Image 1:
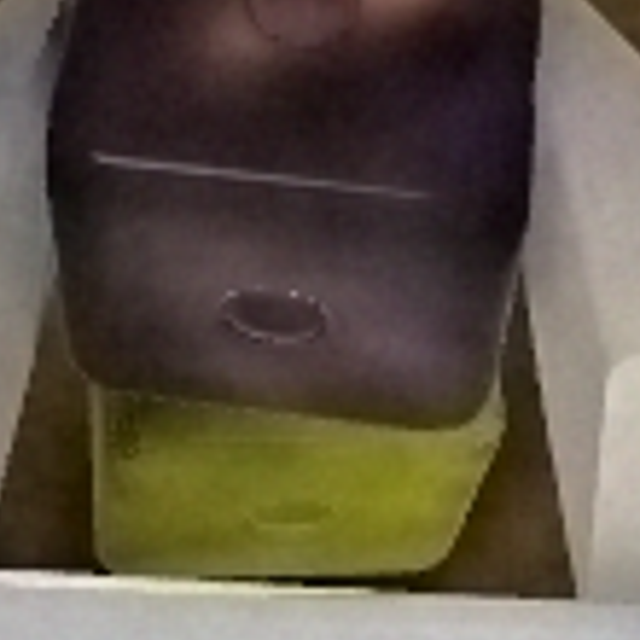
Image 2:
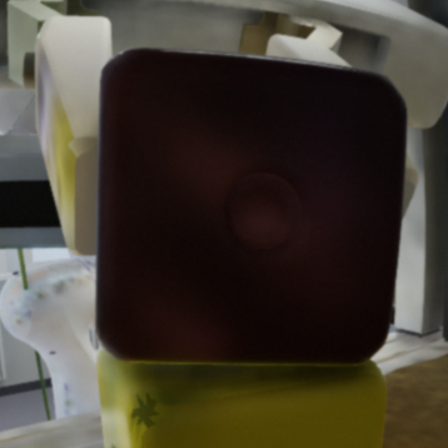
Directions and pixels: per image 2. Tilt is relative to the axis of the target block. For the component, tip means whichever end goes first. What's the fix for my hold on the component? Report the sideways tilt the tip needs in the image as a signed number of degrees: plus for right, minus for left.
4.6°
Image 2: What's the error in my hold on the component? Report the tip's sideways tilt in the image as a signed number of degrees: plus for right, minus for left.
-4.6°
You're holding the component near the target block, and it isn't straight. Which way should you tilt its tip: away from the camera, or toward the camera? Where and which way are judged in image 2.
toward
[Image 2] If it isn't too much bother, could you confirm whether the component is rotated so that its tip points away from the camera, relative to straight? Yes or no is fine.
Yes
